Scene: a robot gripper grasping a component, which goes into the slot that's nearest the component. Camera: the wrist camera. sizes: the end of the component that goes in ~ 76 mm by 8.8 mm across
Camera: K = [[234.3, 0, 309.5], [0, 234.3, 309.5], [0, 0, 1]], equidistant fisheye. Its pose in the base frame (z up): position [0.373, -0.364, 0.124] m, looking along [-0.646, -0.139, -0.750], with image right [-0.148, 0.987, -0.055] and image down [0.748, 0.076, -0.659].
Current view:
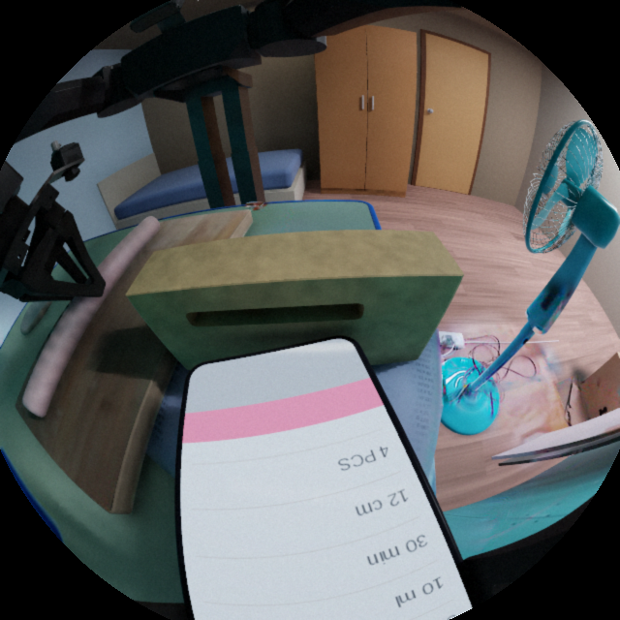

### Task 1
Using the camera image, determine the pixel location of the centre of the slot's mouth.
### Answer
(269, 316)

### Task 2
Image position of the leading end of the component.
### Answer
(270, 353)

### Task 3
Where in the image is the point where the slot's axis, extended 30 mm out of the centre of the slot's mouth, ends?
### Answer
(263, 384)

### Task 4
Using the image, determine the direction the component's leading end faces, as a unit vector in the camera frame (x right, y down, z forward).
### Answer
[-0.21, -0.58, 0.79]

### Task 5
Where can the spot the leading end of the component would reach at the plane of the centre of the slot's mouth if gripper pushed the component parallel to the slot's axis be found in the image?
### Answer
(271, 336)

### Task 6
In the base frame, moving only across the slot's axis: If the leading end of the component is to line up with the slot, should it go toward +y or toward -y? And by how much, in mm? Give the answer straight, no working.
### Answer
2 mm +y

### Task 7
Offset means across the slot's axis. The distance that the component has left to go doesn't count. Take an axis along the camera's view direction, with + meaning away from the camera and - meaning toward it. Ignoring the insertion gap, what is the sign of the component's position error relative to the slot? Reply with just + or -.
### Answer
+

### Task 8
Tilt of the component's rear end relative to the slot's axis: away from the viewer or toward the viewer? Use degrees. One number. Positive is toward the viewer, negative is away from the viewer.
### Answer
14

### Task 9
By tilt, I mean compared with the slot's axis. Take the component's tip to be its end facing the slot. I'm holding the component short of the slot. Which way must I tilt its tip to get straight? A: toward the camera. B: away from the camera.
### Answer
A

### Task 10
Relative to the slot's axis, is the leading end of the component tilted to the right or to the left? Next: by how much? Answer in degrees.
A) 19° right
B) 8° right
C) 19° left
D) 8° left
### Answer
D

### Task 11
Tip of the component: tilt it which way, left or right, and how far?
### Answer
8° to the right

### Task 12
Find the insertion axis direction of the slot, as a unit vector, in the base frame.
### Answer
[-0.98, -0.18, 0.00]

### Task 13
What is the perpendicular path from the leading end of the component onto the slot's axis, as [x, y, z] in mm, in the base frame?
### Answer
[-0.3, 1.7, 14.1]

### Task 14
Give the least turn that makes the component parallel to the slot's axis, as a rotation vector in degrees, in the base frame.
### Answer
[-2, 12, -12]

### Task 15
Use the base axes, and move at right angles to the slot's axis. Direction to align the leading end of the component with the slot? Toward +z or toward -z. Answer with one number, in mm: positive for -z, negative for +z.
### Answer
-14

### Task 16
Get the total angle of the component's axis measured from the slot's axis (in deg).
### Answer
16
